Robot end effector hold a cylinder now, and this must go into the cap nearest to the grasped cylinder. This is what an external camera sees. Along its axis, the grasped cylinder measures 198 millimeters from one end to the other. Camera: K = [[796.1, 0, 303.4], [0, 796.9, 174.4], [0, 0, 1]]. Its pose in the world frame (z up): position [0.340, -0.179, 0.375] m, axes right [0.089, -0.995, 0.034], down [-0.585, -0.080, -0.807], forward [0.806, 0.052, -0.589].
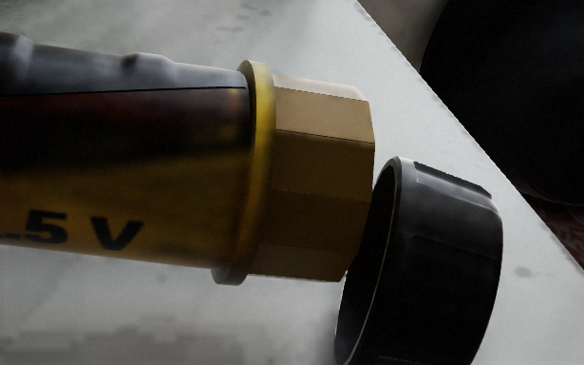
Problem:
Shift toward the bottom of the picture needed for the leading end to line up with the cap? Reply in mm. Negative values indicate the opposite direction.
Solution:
+16

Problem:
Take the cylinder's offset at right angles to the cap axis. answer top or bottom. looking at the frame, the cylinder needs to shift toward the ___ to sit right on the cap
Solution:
bottom

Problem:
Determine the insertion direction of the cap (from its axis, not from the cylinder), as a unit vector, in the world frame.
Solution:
[-0.03, -0.98, -0.21]

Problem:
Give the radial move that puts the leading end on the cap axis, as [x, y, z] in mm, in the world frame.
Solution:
[-10.7, 2.7, -11.7]

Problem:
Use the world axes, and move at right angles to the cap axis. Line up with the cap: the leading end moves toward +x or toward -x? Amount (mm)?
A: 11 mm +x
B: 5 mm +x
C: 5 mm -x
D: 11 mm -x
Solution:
D

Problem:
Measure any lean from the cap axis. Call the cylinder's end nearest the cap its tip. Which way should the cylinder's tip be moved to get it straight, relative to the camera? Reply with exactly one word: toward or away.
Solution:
toward

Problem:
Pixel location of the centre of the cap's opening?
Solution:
(363,264)

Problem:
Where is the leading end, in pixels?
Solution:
(339,185)

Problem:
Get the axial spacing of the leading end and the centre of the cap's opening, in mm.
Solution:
10 mm

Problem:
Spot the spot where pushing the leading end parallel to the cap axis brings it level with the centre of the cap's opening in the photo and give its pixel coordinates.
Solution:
(380,196)
